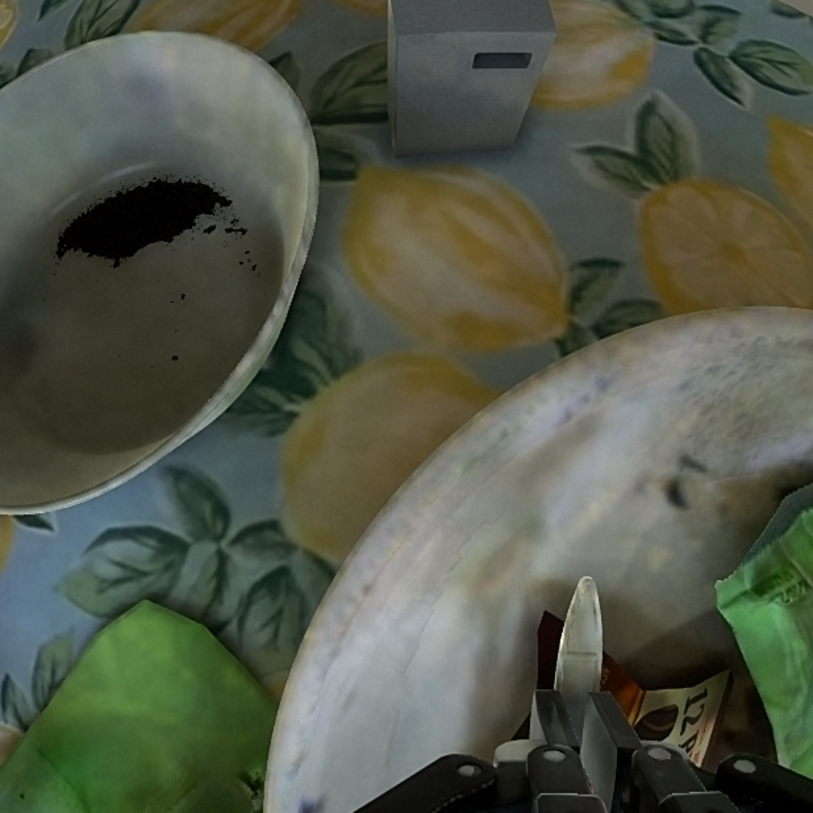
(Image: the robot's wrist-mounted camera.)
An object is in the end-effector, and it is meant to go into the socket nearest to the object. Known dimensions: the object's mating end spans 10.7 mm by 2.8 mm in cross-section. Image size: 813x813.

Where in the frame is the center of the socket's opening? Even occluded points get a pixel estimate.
(502,60)

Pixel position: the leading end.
(587,577)

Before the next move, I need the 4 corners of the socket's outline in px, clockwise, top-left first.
(475,53), (533,52), (527,68), (471,69)

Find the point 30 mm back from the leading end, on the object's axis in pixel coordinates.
(576,684)

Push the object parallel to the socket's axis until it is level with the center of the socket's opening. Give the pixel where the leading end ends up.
(503,61)

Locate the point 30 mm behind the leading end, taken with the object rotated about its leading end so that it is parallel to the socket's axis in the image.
(598,685)

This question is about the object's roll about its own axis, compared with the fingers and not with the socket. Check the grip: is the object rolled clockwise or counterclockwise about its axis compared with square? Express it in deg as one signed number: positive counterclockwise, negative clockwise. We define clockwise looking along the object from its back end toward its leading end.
-0.7

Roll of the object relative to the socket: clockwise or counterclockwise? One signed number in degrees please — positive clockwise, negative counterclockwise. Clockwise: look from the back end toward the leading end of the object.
-5.7
